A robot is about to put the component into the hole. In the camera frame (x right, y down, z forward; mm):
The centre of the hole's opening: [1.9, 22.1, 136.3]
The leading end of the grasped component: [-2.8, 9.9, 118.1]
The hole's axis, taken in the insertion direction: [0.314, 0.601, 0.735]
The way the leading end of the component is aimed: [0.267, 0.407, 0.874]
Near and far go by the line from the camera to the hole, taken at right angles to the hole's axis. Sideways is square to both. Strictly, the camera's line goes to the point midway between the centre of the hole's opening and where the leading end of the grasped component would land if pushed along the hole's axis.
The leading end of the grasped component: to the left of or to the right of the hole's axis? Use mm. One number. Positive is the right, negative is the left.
+1.2

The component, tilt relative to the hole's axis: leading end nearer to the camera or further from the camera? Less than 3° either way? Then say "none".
Further

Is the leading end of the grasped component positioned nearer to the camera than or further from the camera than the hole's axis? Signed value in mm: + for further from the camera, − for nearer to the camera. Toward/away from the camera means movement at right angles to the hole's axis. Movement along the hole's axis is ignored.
-2.9
